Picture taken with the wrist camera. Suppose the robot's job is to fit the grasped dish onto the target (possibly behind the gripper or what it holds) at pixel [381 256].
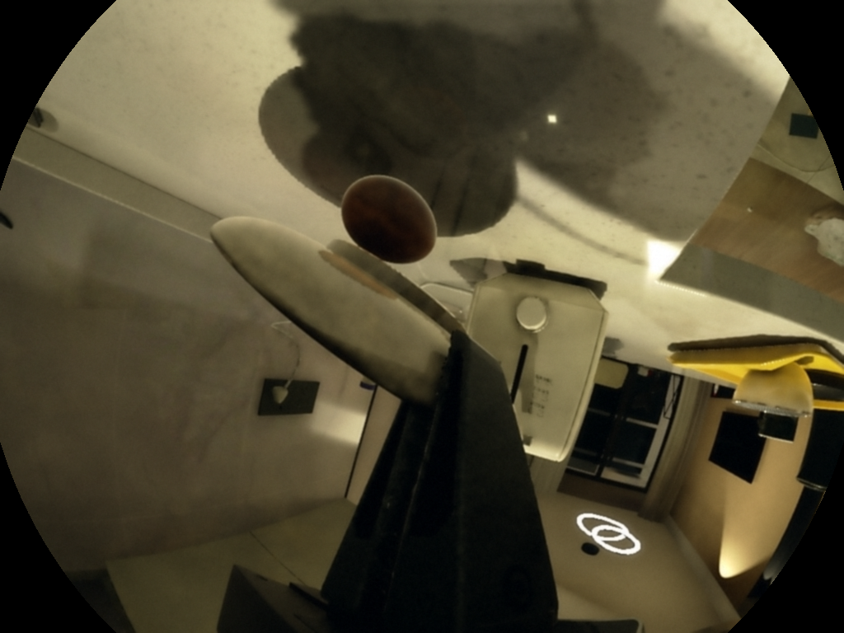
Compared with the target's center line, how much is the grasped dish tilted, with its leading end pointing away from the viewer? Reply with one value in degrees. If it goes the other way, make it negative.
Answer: 0
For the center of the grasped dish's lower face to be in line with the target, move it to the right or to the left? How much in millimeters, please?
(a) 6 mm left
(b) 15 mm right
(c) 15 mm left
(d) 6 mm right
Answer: c
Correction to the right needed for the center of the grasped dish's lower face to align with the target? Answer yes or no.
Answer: No
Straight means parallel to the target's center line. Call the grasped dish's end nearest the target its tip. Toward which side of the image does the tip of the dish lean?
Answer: Right
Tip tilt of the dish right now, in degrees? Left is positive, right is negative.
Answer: -19°
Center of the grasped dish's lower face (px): (400, 291)
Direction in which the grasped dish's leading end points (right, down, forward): [0.58, -0.81, 0.12]
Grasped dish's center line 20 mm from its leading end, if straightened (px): (389, 328)
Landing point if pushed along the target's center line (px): (409, 265)
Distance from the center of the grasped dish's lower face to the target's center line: 15 mm
